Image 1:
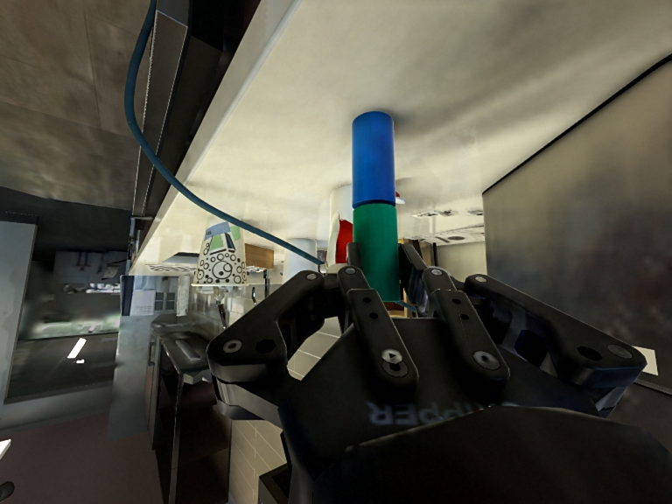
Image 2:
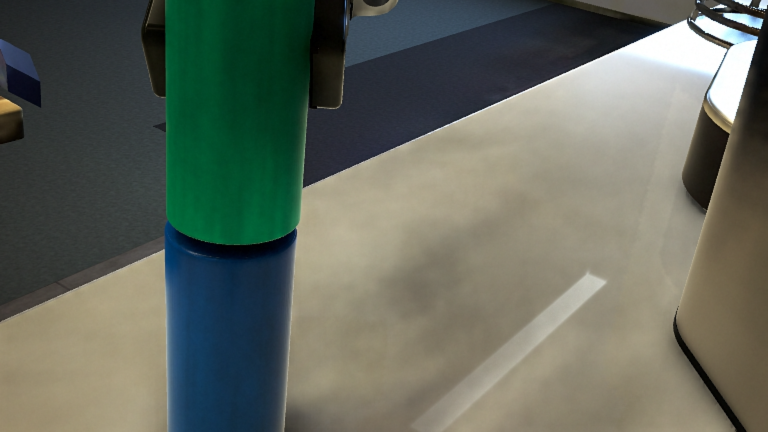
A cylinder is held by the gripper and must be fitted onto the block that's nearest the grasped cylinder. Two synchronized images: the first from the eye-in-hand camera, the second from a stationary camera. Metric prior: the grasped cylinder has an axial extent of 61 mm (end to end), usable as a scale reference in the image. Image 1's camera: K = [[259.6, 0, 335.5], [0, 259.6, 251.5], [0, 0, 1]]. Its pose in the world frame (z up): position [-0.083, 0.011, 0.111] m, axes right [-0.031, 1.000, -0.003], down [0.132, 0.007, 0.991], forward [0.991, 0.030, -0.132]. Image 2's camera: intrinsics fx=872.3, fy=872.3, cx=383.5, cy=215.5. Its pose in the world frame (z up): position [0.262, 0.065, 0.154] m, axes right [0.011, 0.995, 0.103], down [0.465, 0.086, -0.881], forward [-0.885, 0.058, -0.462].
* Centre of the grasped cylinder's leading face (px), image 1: (374, 210)
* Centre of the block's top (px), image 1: (373, 206)
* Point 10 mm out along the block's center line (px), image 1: (373, 221)
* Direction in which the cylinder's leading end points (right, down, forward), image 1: [0.00, -0.98, 0.18]
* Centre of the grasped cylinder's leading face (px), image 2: (234, 216)
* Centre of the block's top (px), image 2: (231, 226)
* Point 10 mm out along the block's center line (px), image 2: (232, 186)
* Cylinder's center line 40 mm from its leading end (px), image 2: (239, 40)
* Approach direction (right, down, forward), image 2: [-0.10, 0.88, 0.46]
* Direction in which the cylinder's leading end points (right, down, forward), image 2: [-0.10, 0.90, 0.42]
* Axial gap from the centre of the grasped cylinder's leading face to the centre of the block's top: 3 mm
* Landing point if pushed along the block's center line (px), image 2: (233, 227)
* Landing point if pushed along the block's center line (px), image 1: (374, 206)
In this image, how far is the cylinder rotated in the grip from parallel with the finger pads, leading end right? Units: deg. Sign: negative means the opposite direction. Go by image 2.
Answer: -1
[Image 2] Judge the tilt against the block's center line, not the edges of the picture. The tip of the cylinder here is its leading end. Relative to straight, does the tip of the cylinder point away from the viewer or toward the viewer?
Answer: toward
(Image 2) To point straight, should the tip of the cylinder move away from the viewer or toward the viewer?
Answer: away
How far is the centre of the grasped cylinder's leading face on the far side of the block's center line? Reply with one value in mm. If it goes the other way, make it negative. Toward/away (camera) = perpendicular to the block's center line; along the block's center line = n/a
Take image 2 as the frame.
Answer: 0
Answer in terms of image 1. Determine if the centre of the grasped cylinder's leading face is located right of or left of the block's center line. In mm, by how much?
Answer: 0 mm
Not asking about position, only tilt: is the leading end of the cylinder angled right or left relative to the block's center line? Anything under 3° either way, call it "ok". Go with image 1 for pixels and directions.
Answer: ok
